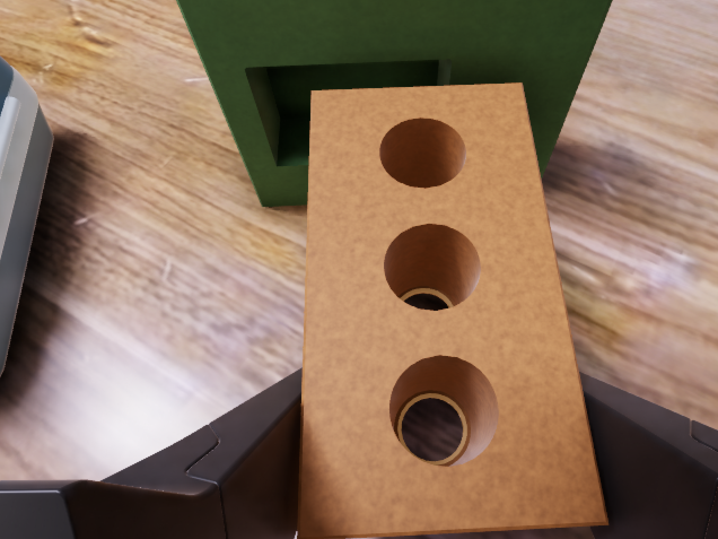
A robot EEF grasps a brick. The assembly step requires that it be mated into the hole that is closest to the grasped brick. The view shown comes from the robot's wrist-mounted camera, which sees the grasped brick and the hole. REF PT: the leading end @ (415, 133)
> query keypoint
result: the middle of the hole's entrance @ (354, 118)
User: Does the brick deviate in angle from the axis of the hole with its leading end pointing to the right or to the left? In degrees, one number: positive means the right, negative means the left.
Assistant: +0.9
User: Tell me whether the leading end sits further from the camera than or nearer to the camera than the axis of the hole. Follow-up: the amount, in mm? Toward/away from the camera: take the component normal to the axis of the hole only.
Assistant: Nearer, 3 mm
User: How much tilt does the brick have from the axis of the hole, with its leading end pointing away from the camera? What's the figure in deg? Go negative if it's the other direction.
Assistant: -5.1
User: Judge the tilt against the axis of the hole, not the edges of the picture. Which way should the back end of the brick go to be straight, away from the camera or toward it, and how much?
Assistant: Toward the camera, 5.1 degrees.
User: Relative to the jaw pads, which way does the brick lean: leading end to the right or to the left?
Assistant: Left
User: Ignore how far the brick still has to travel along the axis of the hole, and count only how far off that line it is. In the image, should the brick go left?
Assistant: Yes
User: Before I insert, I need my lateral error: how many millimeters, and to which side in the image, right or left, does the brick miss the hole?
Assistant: 17 mm, right
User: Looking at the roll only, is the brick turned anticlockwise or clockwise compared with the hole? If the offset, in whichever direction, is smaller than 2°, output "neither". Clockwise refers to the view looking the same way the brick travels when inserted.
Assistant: neither
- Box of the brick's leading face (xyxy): [310, 80, 522, 175]
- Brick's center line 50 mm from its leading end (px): (427, 301)
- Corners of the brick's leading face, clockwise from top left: (310, 88), (522, 80), (496, 168), (330, 175)
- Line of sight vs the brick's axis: 49.1°
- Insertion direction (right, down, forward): [-0.06, -0.88, 0.46]
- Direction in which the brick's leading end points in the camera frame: [-0.05, -0.92, 0.38]
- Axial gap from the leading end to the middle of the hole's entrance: 11 mm
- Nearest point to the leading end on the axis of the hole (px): (355, 145)
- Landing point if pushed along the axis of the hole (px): (412, 106)
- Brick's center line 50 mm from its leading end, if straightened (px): (431, 293)
